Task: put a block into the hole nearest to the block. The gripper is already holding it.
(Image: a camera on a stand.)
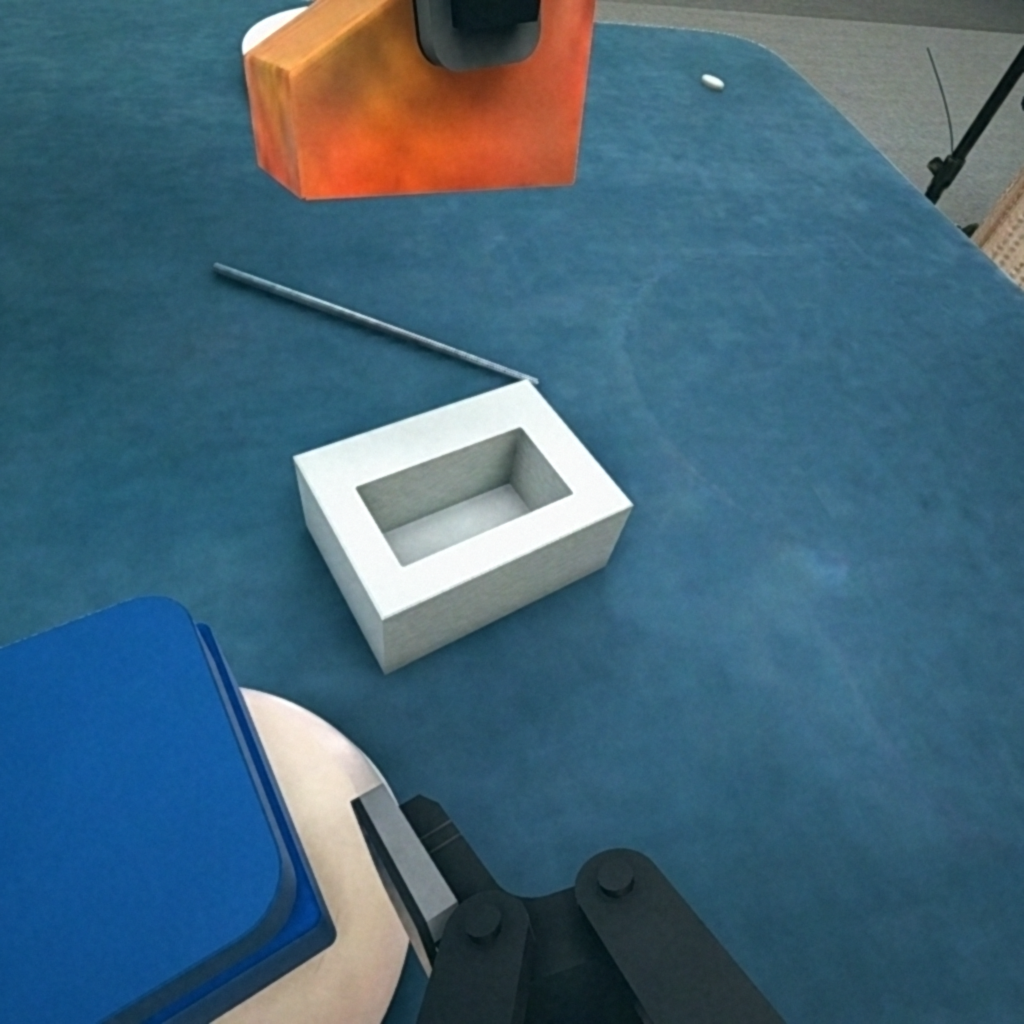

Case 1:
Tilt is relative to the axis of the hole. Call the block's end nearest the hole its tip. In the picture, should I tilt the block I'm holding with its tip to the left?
Yes

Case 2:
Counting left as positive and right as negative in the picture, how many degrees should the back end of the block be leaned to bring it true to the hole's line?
-3°

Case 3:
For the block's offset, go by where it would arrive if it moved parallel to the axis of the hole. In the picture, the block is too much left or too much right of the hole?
Too much left

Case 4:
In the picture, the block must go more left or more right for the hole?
More right

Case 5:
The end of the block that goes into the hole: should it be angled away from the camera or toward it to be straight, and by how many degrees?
Away from the camera, 16°

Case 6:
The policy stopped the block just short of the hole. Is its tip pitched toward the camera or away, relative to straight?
Its tip is pitched toward the camera.

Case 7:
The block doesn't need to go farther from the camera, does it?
No, it doesn't.

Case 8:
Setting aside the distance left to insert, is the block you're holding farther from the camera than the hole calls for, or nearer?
Farther

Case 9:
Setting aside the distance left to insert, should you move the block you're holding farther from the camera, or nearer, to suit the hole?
Nearer
